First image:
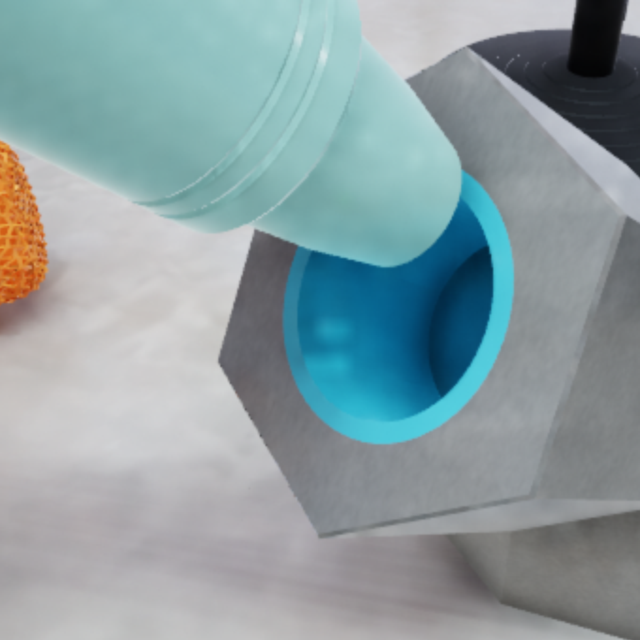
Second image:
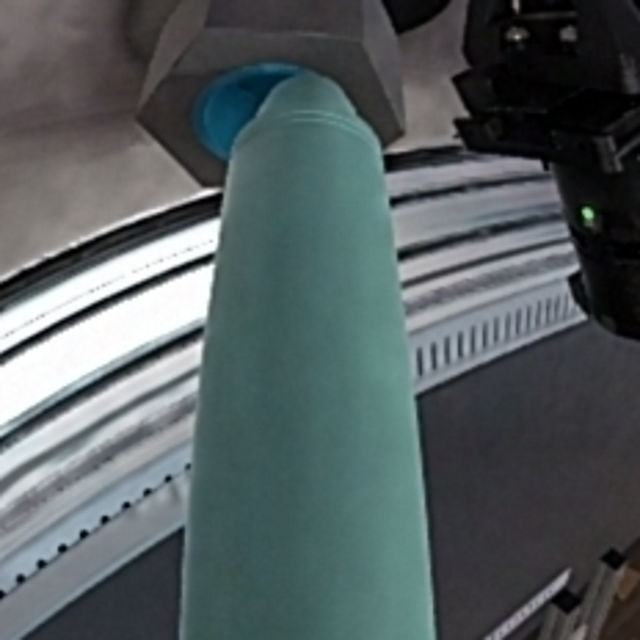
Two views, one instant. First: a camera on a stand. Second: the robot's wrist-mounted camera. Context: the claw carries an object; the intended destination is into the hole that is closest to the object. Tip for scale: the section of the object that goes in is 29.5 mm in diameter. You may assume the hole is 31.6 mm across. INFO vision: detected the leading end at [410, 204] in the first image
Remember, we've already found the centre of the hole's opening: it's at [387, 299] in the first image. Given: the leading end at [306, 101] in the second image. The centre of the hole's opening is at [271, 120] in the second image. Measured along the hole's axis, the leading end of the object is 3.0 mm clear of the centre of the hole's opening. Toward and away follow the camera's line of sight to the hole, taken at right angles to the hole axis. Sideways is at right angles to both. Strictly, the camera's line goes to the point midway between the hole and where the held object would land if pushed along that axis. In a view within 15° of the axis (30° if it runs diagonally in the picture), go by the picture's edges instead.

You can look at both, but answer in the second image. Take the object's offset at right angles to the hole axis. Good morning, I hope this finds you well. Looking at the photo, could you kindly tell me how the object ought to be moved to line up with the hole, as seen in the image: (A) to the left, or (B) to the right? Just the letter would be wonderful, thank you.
A
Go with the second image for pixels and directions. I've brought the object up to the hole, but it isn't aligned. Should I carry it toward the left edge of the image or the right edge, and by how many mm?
The left edge, 8 mm
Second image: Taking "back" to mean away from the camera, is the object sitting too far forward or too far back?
too far forward
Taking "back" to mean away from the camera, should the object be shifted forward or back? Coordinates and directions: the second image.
back
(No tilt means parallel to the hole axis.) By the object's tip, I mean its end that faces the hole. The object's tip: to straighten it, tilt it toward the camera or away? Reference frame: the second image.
Toward, by 9.0°.
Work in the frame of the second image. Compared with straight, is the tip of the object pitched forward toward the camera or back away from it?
The tip is pitched back away from the camera.
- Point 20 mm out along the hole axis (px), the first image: [276, 265]
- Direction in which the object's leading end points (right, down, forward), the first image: [0.60, 0.24, 0.77]
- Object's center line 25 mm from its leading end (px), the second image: [305, 154]
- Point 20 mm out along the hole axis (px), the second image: [265, 171]
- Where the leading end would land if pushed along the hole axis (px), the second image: [307, 94]
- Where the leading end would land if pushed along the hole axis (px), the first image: [424, 210]
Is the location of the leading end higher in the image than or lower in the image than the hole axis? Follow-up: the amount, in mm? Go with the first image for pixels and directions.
12 mm higher
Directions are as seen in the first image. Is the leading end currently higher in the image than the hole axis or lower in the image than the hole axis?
Higher
